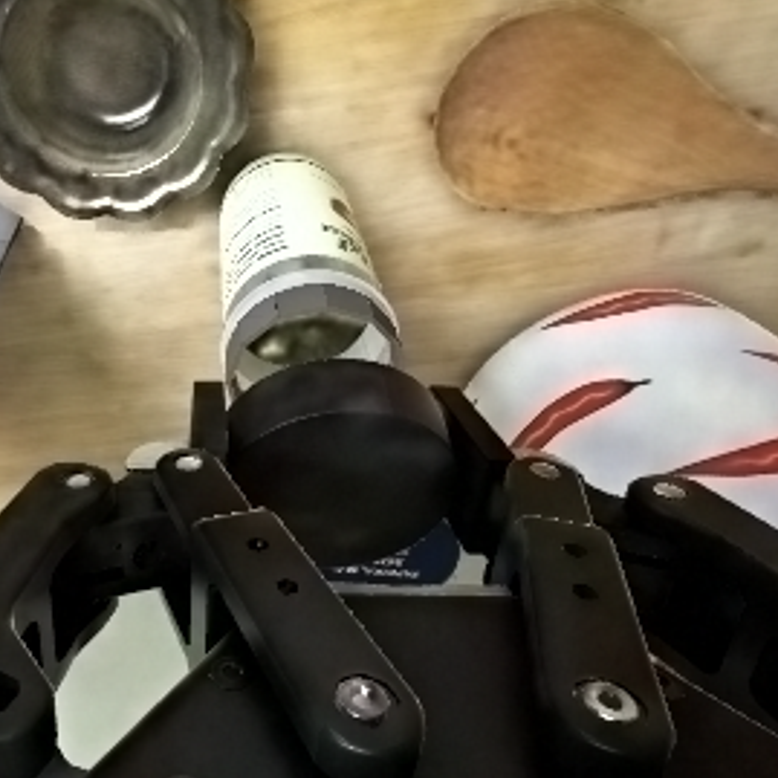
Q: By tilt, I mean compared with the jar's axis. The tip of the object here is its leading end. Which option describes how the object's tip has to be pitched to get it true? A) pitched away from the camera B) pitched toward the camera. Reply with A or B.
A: A
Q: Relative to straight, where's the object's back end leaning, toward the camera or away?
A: It's leaning away from the camera.
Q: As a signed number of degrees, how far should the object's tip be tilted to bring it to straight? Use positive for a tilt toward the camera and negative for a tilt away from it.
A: -4°
